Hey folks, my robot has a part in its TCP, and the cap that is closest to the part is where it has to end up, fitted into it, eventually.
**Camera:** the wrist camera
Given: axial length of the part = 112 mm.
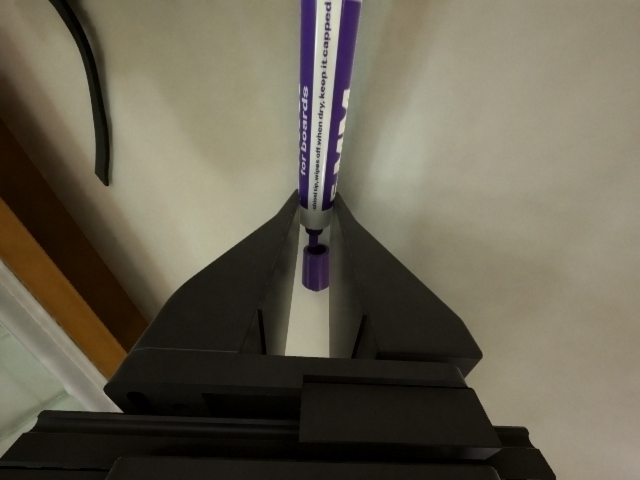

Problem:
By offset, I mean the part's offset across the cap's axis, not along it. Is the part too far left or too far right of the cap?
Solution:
left
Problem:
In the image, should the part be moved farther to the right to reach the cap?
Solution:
Yes
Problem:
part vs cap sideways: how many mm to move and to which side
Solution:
2 mm, right
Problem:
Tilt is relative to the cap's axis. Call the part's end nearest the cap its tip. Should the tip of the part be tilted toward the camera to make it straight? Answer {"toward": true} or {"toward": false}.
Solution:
{"toward": true}
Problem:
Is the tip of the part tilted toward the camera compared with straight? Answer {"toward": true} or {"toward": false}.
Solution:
{"toward": false}
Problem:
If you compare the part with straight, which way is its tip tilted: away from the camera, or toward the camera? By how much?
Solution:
Away from the camera, 14 degrees
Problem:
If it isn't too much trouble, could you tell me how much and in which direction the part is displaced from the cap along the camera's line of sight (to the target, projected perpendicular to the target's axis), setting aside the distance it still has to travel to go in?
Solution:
2 mm toward the camera
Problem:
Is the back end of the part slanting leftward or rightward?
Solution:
It slants rightward.
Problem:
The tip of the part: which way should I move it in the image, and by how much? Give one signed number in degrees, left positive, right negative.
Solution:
-3°
